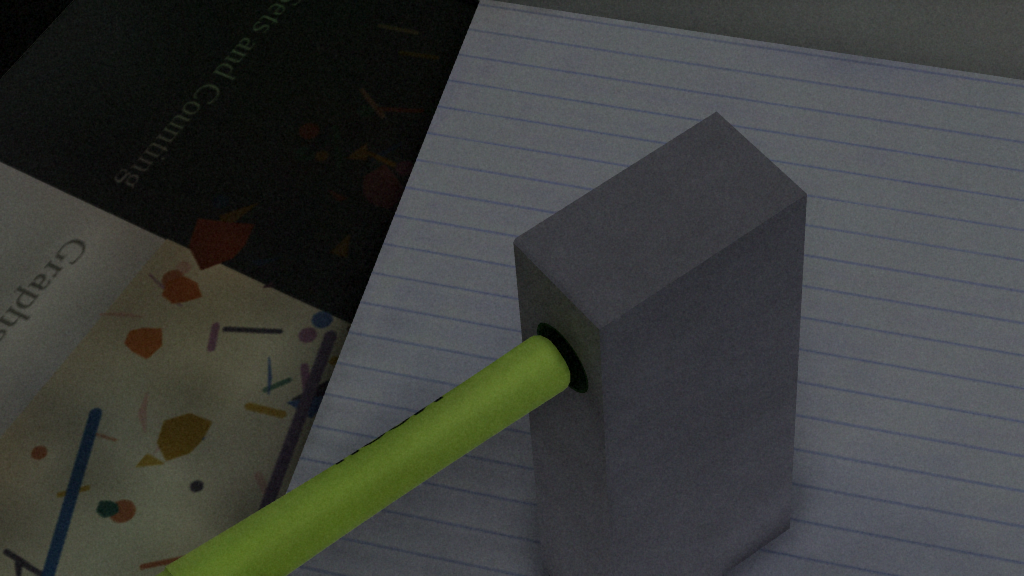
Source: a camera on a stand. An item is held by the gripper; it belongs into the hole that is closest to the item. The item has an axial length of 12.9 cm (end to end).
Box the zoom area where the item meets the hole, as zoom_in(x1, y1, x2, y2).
zoom_in(320, 270, 600, 550)
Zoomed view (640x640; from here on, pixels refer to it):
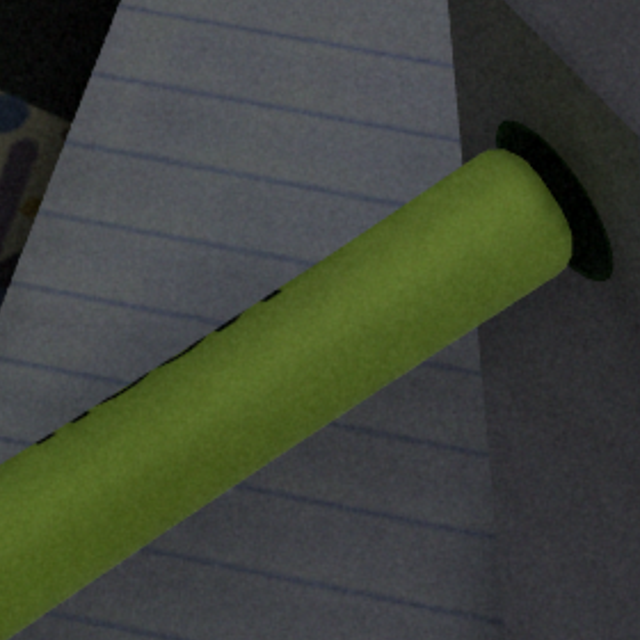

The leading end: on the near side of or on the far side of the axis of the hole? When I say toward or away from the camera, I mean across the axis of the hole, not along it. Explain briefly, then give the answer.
Leading end at (544, 197), hole at (554, 201)
Gap along the axis ≈ 2.4 mm
Pushed straight in, it lands at (569, 181)
Its miss has a component of 24.2 px to the near side
Scale that way ≈ 4.3 px/mm
Offset = 24.2 / 4.3 = 5.6 mm
So: near side

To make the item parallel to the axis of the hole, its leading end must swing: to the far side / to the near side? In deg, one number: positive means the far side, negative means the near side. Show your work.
If it were straight, the item would be seen about 71° from end-on
It's seen about 79° from end-on
Its tail end leans 79 - 71 = 8° to the far side, so its leading end points to the near side
So: 8

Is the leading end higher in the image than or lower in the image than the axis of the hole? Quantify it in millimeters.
higher, 0.7 mm
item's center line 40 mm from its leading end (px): (105, 482)
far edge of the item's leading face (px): (534, 204)
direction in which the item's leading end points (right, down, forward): [0.83, -0.53, 0.19]
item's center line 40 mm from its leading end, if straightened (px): (117, 476)
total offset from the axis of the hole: 5.7 mm
